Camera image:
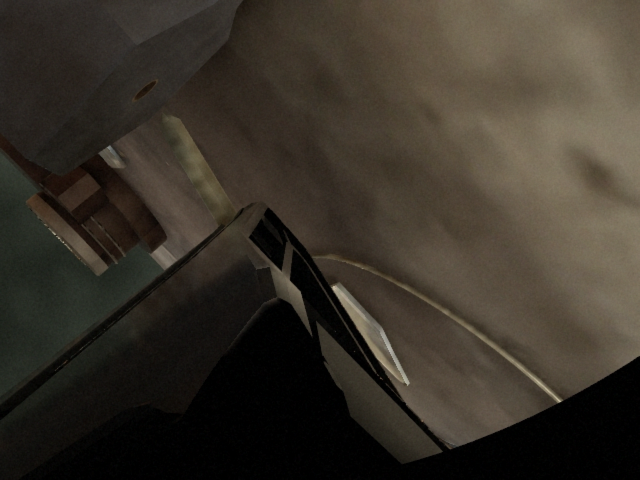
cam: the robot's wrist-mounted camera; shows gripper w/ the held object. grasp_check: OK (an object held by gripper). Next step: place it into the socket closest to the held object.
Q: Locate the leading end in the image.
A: [161, 111]
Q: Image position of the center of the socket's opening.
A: [145, 90]
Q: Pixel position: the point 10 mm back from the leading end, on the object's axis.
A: [190, 157]
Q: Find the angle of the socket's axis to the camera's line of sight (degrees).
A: 78
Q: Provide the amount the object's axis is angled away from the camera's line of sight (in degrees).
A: 63
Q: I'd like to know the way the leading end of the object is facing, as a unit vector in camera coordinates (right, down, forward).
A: [-0.53, -0.84, 0.14]
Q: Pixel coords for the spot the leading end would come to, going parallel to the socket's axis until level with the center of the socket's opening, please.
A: [149, 97]
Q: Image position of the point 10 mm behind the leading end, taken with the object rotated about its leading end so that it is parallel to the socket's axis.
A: [201, 154]
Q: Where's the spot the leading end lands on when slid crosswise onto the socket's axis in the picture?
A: [158, 105]
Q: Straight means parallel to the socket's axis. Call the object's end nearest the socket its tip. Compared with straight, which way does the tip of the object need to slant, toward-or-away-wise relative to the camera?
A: Toward the camera
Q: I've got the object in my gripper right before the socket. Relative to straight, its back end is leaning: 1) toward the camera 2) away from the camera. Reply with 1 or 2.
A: 1
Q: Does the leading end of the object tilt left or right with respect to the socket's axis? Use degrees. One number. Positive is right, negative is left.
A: 10
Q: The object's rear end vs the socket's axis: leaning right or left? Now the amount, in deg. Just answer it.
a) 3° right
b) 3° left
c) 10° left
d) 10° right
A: c
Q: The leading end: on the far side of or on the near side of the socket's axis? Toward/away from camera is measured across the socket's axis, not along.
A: far side
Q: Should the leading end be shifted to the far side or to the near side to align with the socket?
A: near side
